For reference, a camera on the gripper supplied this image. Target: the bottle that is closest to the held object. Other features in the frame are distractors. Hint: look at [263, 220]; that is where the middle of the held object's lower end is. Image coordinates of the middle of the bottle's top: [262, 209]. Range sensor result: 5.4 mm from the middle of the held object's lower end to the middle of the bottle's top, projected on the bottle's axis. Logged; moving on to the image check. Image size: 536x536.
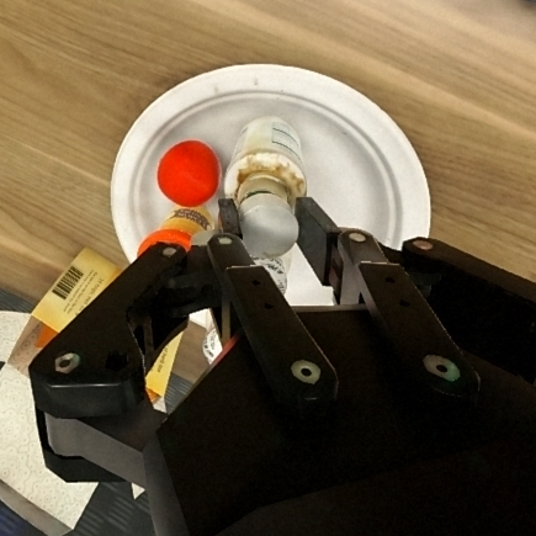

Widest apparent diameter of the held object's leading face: 60 px
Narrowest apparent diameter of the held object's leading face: 54 px
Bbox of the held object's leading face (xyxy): [233, 192, 292, 247]
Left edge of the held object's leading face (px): [233, 219]
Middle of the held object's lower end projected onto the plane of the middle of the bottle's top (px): [263, 214]
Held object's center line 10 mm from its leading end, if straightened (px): [261, 232]

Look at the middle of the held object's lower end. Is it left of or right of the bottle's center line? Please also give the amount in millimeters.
1 mm right

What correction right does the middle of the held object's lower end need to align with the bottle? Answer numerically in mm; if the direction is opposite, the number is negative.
-1

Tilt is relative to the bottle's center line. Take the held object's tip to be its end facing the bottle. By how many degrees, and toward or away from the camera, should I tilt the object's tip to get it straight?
6 degrees, toward the camera.

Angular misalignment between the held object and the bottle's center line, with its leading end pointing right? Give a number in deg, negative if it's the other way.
-14

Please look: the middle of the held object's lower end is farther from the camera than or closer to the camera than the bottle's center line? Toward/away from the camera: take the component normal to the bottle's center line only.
Farther
